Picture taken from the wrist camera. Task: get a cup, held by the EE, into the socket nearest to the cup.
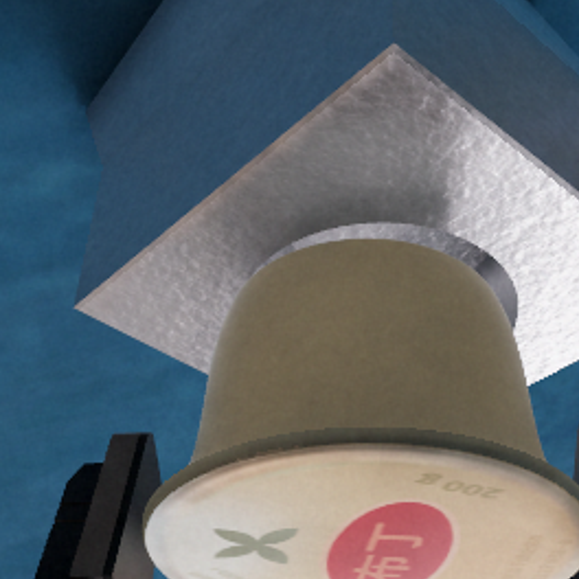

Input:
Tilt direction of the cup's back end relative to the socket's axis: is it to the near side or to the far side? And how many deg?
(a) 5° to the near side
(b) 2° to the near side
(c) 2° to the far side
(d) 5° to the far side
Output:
c

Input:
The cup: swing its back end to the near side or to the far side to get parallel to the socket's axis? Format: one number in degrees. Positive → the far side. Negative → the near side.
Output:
-2

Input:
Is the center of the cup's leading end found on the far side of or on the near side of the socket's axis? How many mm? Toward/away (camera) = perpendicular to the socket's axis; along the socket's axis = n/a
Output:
near side, 21 mm

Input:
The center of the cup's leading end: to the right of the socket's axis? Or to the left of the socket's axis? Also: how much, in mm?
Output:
left, 3 mm

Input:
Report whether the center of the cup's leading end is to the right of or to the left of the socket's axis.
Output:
left

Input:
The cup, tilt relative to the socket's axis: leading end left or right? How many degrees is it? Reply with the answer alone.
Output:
0°

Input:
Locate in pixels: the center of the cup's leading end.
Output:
[364, 318]

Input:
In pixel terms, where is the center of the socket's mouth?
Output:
[378, 317]

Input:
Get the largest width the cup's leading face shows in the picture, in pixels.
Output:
266 px

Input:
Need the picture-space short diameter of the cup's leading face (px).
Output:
156 px

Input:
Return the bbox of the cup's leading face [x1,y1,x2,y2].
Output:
[232, 232, 498, 388]

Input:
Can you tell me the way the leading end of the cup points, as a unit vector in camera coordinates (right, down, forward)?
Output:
[0.01, -0.79, 0.61]

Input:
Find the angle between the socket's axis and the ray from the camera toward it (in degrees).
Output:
52°

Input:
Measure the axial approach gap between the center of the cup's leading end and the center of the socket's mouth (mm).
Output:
16 mm

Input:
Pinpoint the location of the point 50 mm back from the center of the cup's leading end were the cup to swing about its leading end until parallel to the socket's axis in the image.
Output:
[369, 548]

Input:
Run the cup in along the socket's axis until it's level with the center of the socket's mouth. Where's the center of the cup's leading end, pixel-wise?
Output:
[363, 257]
